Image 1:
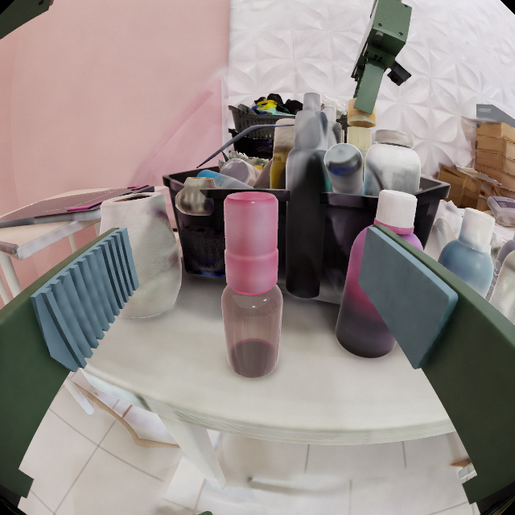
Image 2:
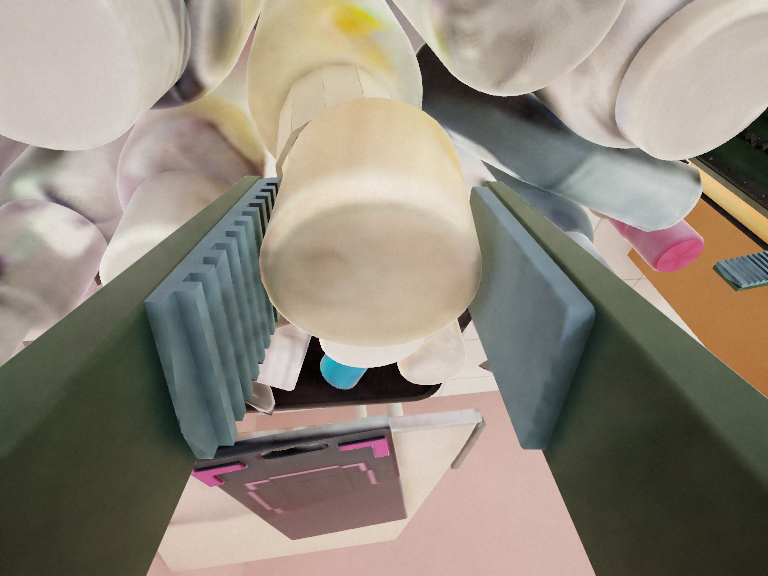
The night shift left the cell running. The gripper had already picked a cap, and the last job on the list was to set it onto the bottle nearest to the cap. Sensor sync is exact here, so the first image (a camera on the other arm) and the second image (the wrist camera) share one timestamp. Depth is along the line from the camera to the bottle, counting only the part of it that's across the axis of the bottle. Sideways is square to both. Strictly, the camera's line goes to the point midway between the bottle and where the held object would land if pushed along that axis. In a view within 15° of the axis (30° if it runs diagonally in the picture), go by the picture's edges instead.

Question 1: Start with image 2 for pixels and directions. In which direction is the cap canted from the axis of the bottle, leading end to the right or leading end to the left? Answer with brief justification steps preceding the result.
Leading end at [374, 186]
30 mm back along its center line: [374, 278]
If it were straight, that would be at [396, 278]
The difference has a component of 21.2 px to the left
At about 5.63 px/mm, that's 21.2 / 5.63 = 3.8 mm
Its rear end leans asin(3.8 / 30) = 7° that way, so its leading end points to the right
So: Right

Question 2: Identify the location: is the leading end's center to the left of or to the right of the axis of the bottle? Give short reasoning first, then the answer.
Leading end at [374, 186], bottle at [348, 181]
Gap along the axis ≈ 5.4 mm
Pushed straight on, it lands at [372, 174]
Its miss has a component of 24.9 px to the right
Scale that way ≈ 4.16 px/mm
Offset = 24.9 / 4.16 = 6.0 mm
So: Right

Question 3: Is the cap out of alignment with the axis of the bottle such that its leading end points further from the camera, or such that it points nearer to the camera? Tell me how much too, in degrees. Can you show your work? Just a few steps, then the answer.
If it were straight, the cap would be seen about 33° from end-on
It's seen about 32° from end-on
Its rear end leans 33 - 32 = 1° nearer to the camera, so its leading end points further from the camera
So: 1° further
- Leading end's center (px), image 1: [361, 124]
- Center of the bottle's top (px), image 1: [359, 128]
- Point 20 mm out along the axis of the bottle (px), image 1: [360, 114]
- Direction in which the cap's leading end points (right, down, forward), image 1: [-0.03, 0.95, 0.30]
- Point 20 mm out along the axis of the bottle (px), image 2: [355, 233]
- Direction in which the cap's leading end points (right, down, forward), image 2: [-0.01, -0.72, 0.69]
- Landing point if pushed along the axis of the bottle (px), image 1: [361, 128]

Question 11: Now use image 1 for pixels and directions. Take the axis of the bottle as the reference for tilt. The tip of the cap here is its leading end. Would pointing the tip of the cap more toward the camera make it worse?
Yes

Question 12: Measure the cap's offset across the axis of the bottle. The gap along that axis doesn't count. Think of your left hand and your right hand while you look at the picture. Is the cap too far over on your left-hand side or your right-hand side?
It's too far over on the right-hand side.
